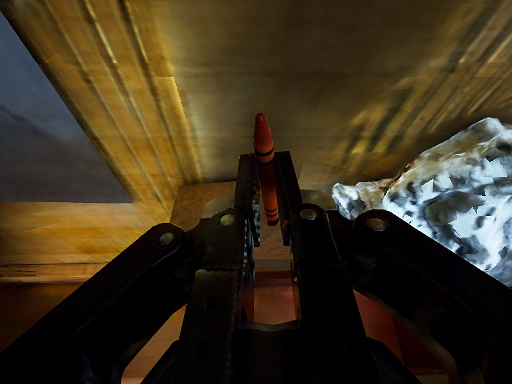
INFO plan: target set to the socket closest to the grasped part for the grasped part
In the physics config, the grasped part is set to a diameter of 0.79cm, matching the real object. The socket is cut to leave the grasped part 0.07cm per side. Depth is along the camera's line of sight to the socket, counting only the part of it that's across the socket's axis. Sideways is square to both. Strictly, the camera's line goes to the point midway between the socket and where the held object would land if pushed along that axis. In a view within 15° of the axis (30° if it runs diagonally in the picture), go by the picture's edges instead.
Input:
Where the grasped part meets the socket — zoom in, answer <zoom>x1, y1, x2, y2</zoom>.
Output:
<zoom>230, 170, 330, 270</zoom>
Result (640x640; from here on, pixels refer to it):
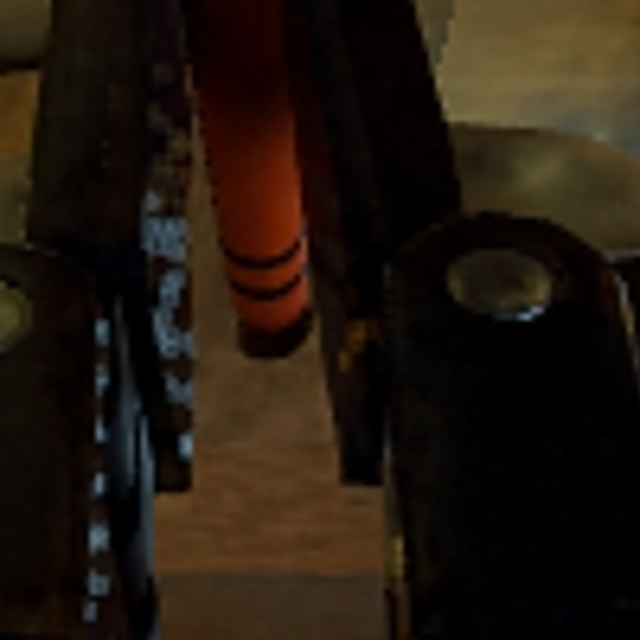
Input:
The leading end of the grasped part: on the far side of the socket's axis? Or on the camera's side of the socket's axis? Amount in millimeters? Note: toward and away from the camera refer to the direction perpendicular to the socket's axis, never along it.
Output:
camera's side, 5.3 mm
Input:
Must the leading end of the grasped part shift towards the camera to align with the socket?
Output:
no
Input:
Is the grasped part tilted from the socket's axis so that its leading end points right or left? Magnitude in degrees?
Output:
left, 9°
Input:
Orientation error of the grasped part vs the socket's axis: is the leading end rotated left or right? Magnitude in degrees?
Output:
left, 9°
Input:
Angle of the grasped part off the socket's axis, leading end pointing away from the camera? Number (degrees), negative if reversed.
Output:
+5
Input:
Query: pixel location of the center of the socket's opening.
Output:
(270, 320)
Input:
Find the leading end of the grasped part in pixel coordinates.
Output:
(268, 297)
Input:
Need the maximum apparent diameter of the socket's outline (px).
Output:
87 px
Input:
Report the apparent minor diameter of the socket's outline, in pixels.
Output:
77 px
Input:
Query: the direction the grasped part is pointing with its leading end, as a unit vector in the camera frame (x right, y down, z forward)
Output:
[0.10, 0.50, 0.86]
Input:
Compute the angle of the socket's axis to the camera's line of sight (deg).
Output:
27°
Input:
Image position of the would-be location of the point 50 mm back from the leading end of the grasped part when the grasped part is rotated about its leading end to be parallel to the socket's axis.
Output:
(113, 21)
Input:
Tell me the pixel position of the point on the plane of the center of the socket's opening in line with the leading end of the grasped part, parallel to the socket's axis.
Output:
(301, 355)
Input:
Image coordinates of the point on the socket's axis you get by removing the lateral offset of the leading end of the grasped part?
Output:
(235, 261)
